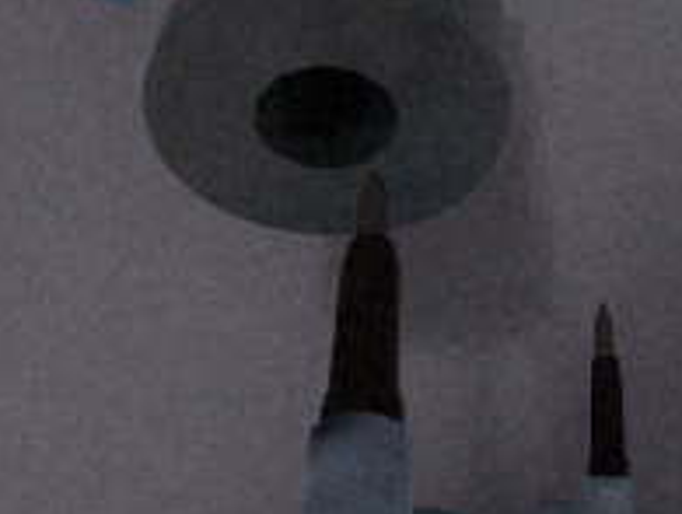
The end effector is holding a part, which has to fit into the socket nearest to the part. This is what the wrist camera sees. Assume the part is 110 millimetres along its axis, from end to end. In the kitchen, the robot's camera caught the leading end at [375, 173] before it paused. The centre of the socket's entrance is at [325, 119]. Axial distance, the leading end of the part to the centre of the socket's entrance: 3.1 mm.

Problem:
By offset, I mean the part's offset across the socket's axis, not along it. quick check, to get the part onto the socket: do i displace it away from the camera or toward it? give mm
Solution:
toward the camera, 1.9 mm

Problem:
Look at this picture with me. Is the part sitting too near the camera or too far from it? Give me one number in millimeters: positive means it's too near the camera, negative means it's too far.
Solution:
-1.9 mm

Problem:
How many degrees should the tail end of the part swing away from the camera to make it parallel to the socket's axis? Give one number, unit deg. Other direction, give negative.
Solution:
-1

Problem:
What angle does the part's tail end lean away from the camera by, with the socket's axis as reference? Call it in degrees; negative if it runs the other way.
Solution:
1

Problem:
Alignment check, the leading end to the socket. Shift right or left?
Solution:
left
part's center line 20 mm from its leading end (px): [361, 424]
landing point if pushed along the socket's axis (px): [377, 144]
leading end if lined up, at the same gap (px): [322, 148]
